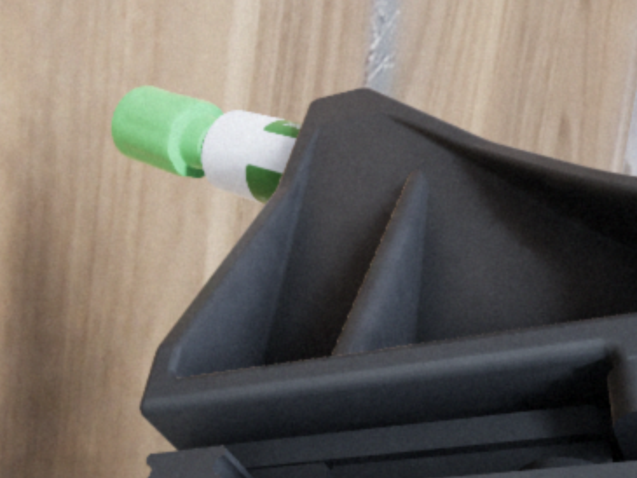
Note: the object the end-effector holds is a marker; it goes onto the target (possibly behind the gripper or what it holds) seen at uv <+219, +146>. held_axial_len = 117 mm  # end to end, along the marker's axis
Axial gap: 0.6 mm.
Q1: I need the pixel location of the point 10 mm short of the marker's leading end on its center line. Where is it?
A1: (264, 159)
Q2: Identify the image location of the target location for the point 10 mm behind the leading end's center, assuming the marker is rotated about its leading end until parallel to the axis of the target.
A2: (264, 160)
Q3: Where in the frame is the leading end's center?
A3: (232, 150)
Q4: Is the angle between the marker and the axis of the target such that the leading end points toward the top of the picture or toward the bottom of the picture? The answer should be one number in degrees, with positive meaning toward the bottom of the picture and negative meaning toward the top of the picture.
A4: 1
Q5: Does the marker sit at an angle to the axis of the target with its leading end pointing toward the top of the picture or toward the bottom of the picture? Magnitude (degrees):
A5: 1° down
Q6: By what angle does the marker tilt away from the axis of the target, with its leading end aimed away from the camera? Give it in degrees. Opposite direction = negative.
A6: 0
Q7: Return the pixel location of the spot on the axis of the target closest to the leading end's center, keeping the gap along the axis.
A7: (221, 147)
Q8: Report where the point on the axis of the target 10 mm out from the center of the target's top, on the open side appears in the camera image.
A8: (251, 156)
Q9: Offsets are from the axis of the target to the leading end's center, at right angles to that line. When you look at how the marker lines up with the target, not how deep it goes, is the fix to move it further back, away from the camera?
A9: No
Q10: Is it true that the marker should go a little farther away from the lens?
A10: No
